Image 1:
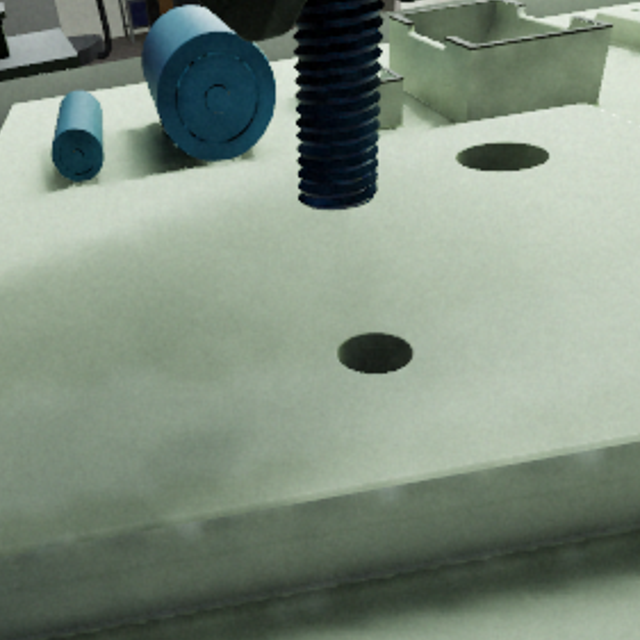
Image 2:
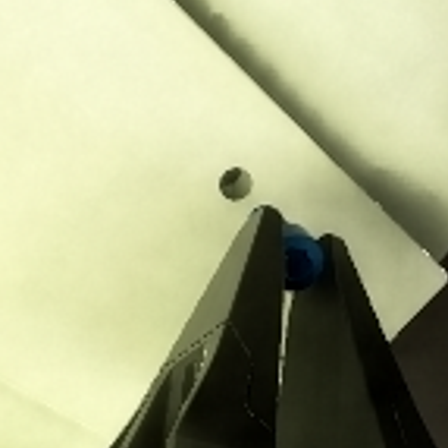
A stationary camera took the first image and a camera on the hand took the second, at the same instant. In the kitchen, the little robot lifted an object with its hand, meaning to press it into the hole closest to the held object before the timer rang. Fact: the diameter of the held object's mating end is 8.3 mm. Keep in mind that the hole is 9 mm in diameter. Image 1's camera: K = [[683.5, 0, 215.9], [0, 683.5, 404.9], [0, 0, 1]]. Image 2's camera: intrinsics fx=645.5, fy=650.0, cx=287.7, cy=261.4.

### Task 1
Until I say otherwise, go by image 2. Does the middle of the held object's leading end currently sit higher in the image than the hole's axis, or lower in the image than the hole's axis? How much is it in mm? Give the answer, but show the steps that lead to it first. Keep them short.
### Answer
Leading end at [263, 220], hole at [236, 184]
Gap along the axis ≈ 20.1 mm
Pushed straight in, it lands at [245, 195]
Its miss has a component of 12.1 px down in the image
Scale that way ≈ 3.57 px/mm
Offset = 12.1 / 3.57 = 3.4 mm
=> lower, 3.4 mm

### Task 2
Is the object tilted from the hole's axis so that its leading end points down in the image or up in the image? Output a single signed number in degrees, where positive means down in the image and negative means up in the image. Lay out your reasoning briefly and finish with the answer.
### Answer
Leading end at [263, 220]
20 mm back along its center line: [284, 249]
If it were straight, that would be at [286, 250]
The difference has a component of 1.0 px up in the image
At about 4.26 px/mm, that's 1.0 / 4.26 = 0.2 mm
Its rear end leans asin(0.2 / 20) = 1° that way, so its leading end points down in the image
=> 1

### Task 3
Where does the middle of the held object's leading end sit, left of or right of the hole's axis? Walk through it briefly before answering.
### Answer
Leading end at [263, 220], hole at [236, 184]
Gap along the axis ≈ 20.1 mm
Pushed straight in, it lands at [245, 195]
Its miss has a component of 9.0 px right
Scale that way ≈ 3.62 px/mm
Offset = 9.0 / 3.62 = 2.5 mm
=> right

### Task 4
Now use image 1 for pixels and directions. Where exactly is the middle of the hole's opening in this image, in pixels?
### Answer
[374, 352]

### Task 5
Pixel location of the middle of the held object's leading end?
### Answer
[337, 197]

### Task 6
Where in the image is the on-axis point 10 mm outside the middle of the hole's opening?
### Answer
[375, 279]

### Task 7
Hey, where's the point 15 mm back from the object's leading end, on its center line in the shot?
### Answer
[337, 40]

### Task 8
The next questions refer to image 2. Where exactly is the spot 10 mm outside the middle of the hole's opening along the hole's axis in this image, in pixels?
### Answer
[244, 195]

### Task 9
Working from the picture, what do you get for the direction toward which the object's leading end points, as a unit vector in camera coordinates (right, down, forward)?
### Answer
[-0.26, -0.38, 0.89]

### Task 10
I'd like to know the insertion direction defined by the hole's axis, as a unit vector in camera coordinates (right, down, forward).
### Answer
[-0.28, -0.39, 0.88]

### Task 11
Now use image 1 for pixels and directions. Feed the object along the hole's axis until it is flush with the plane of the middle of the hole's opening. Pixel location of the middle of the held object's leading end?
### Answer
[340, 355]

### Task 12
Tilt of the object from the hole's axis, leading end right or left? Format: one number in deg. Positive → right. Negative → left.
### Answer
-1

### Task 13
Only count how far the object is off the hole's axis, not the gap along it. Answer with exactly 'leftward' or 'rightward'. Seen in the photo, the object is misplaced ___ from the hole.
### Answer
leftward

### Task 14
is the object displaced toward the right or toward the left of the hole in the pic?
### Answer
toward the left
